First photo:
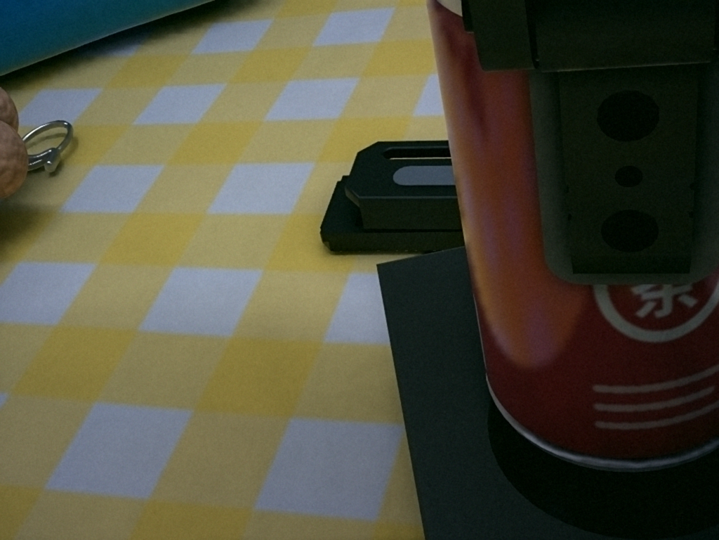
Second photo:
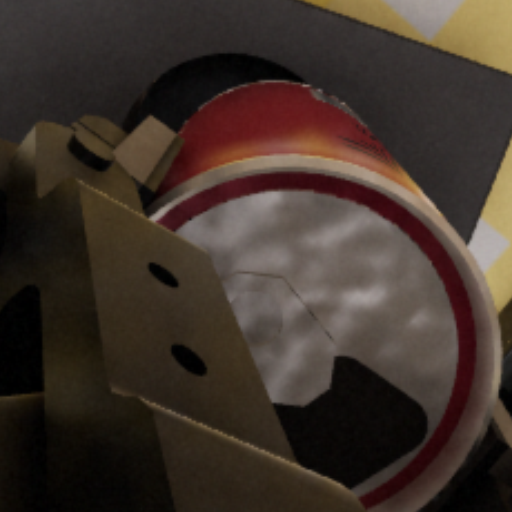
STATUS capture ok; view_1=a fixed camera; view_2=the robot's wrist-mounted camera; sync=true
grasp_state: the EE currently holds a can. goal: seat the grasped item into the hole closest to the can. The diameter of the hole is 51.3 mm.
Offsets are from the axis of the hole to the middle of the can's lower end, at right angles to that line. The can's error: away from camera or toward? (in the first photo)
Away from the camera.
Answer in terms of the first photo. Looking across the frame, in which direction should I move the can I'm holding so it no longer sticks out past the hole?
To the right.
